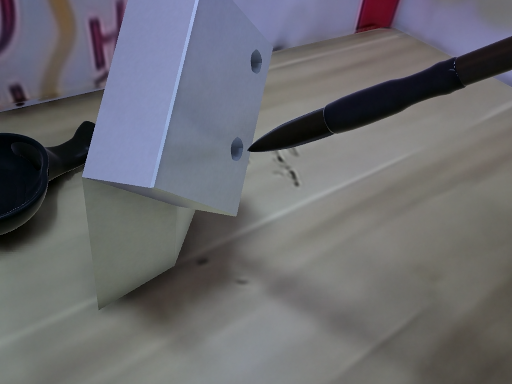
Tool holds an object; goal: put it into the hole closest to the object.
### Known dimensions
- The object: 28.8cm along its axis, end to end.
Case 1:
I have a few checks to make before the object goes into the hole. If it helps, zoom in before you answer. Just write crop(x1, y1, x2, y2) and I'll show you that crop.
crop(210, 80, 350, 220)
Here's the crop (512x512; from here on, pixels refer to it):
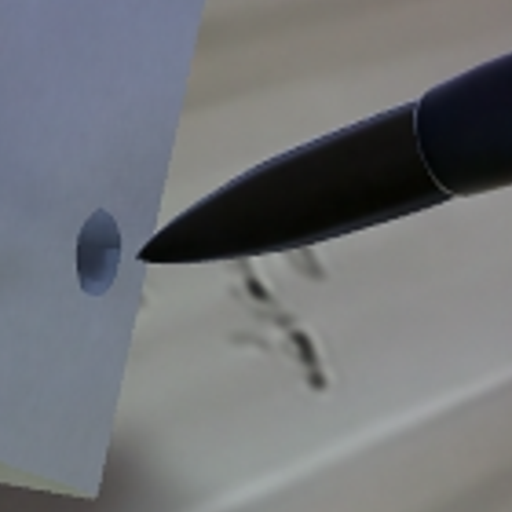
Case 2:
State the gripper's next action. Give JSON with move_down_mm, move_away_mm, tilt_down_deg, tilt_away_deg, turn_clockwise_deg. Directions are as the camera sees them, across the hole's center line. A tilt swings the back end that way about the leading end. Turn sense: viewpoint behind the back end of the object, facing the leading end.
{"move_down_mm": -0.1, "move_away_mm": 0.5, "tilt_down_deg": 20, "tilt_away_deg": 13, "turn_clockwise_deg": 0}
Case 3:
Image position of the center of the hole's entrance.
(98, 253)
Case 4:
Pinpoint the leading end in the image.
(137, 257)
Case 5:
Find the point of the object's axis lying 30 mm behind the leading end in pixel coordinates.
(394, 163)
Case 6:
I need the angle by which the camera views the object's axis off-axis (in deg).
50°
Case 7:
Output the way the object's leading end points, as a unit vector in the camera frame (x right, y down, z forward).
[-0.74, 0.21, 0.64]
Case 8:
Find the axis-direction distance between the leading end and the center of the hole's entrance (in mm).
4.6 mm
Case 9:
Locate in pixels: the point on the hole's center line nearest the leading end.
(140, 257)
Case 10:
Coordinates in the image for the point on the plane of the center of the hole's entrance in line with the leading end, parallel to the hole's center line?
(96, 253)
